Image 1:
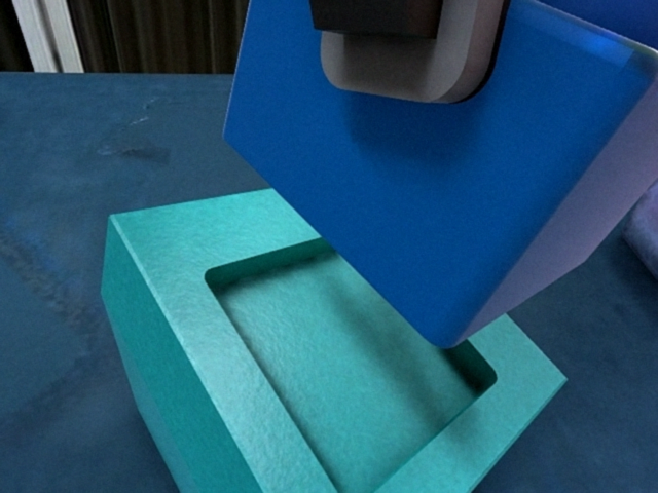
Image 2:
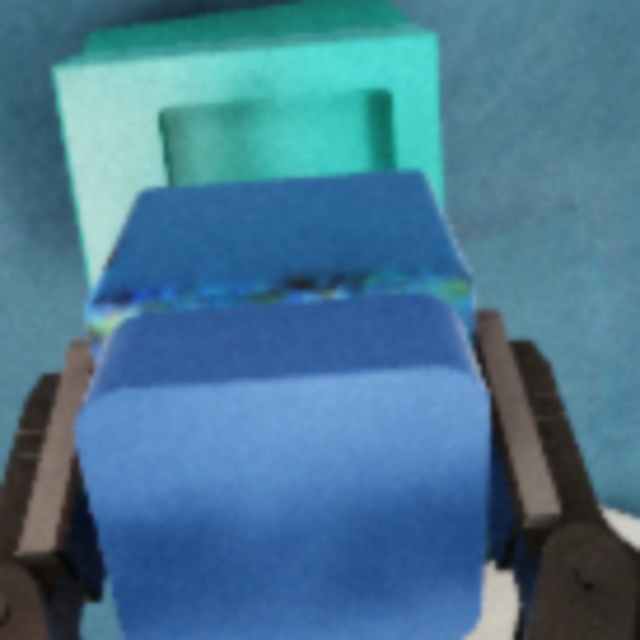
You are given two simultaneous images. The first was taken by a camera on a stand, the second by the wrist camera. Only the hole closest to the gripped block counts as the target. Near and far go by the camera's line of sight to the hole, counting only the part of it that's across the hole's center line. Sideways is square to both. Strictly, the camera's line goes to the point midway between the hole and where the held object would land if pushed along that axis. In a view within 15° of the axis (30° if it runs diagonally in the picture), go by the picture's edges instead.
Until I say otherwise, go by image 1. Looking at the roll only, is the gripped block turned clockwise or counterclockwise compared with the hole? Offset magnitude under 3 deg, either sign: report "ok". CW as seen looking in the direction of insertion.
ok
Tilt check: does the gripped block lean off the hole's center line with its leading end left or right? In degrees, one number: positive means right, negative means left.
7
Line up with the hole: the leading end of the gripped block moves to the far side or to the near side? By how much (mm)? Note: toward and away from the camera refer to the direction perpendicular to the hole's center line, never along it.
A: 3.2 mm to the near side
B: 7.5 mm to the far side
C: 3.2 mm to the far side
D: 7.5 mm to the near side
A
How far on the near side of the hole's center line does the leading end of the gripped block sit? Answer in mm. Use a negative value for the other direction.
-3.2
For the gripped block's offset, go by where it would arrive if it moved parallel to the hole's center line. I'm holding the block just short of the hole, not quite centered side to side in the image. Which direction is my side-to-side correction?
Rightward.
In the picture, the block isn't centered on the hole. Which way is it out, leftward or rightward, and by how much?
Leftward, 8.9 mm
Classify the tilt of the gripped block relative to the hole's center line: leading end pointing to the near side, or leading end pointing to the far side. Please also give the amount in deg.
4 deg to the near side
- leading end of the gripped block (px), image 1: (413, 200)
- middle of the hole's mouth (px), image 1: (361, 328)
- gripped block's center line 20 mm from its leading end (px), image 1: (455, 118)
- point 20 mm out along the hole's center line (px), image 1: (396, 284)
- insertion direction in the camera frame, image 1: [-0.39, 0.66, 0.64]
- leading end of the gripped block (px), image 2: (291, 302)
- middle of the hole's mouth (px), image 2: (285, 208)
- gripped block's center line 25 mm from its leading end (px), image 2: (292, 375)
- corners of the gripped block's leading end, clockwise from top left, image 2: (132, 188), (428, 166), (428, 400), (172, 419)
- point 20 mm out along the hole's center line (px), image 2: (286, 233)
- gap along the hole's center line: 40.0 mm
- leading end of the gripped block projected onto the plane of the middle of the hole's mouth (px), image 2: (289, 239)
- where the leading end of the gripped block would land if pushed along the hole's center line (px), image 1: (340, 302)
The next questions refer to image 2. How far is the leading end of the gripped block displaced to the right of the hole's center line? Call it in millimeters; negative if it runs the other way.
0.7
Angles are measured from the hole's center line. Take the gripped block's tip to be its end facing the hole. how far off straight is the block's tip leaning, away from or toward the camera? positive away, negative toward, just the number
-8°
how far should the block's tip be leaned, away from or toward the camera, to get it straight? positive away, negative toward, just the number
+8°
